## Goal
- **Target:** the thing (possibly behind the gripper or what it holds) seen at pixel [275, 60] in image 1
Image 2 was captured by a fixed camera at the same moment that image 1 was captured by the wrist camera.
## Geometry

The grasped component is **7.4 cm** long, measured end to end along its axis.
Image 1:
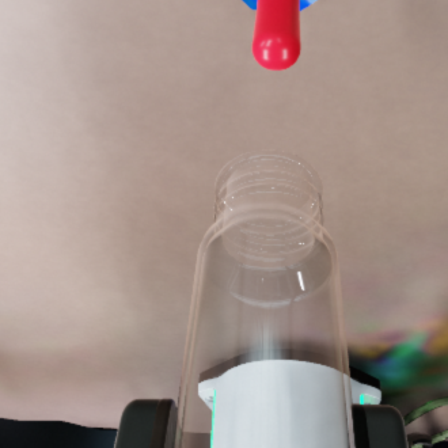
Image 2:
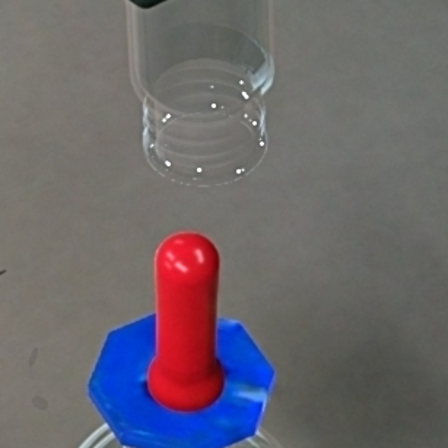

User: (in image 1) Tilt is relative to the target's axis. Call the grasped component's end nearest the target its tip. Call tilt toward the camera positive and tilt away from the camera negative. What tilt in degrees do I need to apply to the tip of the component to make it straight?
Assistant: +7°

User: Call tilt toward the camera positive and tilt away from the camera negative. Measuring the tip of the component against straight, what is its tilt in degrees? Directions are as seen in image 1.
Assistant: -7°

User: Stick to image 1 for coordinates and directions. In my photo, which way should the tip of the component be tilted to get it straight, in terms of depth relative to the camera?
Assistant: Toward the camera

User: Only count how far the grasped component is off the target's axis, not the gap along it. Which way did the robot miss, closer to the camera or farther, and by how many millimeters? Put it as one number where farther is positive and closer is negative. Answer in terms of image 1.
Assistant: +6 mm

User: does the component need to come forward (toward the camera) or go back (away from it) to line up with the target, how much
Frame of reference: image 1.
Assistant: forward, 6 mm

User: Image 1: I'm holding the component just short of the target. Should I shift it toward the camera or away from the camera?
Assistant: I should shift it toward the camera.
